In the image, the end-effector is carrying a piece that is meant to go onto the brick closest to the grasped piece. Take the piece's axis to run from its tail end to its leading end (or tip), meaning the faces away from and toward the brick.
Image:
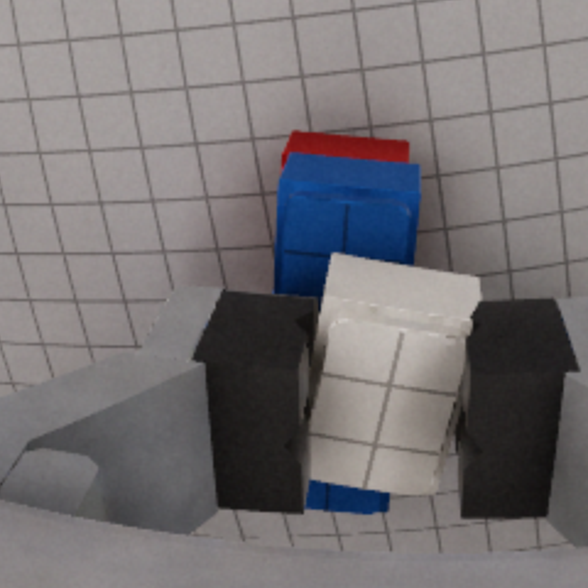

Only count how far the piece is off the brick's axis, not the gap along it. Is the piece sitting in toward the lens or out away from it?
in
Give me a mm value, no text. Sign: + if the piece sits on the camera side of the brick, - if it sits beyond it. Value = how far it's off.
5.8
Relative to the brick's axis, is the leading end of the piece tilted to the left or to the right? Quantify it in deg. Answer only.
0 degrees
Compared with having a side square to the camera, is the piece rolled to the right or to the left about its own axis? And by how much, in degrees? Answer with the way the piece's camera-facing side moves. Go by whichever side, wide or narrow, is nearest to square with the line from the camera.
Right, 8 degrees
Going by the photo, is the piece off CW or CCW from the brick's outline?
It's off 6° CW.
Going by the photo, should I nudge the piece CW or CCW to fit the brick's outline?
Nudge it 6° CCW.
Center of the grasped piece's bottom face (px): [385, 355]
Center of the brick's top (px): [335, 375]
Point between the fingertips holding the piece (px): [388, 348]
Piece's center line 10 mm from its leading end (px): [382, 407]
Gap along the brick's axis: 3.2 mm
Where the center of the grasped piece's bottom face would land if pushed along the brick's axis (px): [386, 340]
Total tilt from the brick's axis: 1 degree
